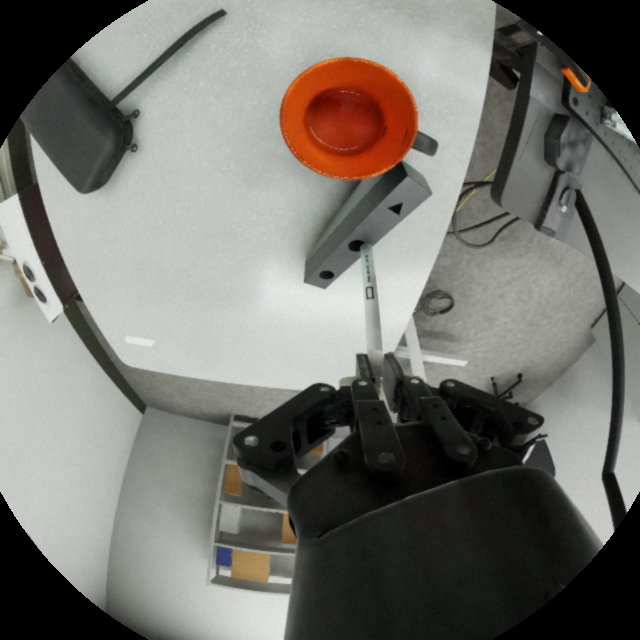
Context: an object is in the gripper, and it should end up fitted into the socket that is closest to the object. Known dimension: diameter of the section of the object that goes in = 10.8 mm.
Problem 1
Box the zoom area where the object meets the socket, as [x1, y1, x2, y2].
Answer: [320, 190, 420, 290]
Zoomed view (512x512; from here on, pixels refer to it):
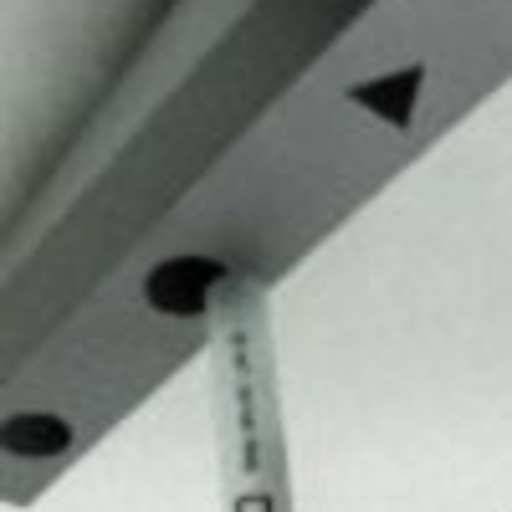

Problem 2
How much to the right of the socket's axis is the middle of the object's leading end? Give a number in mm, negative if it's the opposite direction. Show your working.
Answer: Leading end at (235, 292), socket at (188, 286)
Gap along the axis ≈ 4.9 mm
Pushed straight in, it lands at (232, 271)
Its miss has a component of 45.9 px right
Scale that way ≈ 5.7 px/mm
Offset = 45.9 / 5.7 = 8.1 mm
=> +8.1
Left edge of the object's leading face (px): (204, 295)
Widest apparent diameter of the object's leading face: 62 px
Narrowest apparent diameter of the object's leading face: 44 px
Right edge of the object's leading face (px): (266, 289)
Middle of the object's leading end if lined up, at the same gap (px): (190, 307)
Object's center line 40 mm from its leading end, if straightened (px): (257, 484)
